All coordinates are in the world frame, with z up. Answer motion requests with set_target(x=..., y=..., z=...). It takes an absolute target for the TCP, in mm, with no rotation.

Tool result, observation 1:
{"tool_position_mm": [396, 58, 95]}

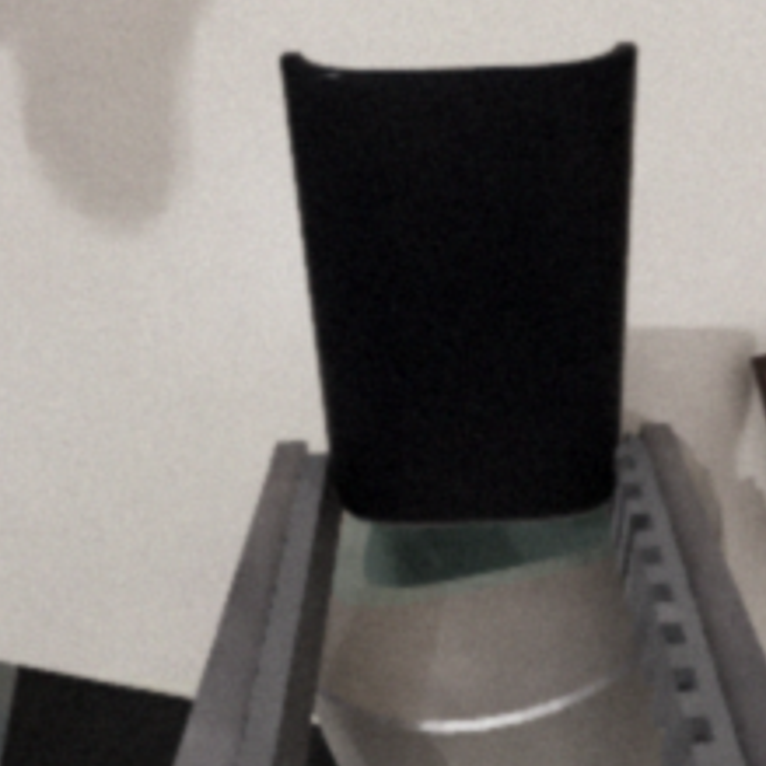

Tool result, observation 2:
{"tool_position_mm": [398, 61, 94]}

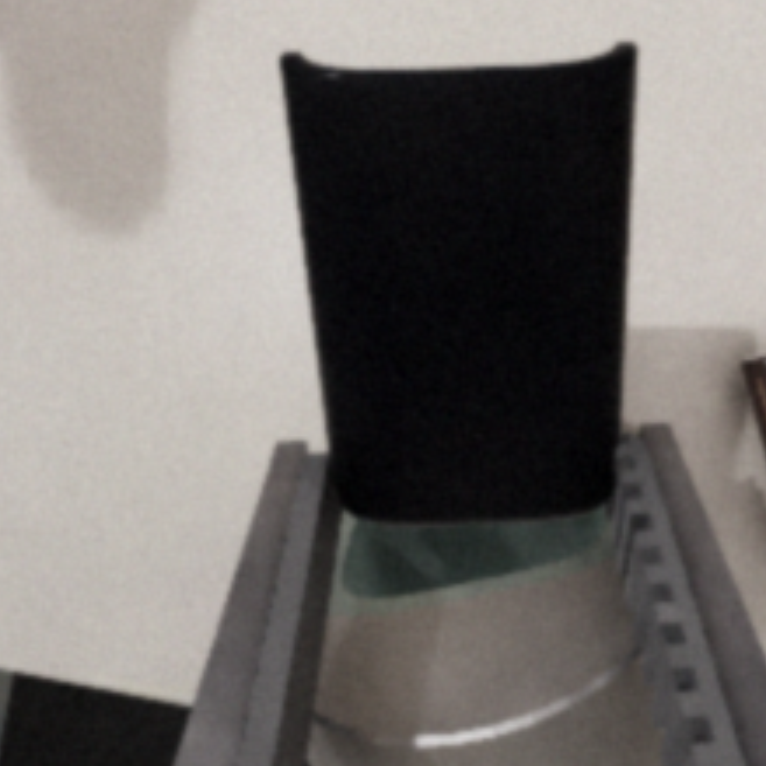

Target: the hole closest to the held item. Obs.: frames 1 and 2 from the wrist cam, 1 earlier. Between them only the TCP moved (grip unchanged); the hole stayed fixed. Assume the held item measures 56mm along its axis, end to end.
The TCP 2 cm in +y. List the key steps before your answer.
Now at [398, 61, 94]
Move by [0, 20, 0]
x: 398 + 0 = 398
y: 61 + 20 = 81
z: 94 + 0 = 94
Answer: set_target(x=398, y=81, z=94)
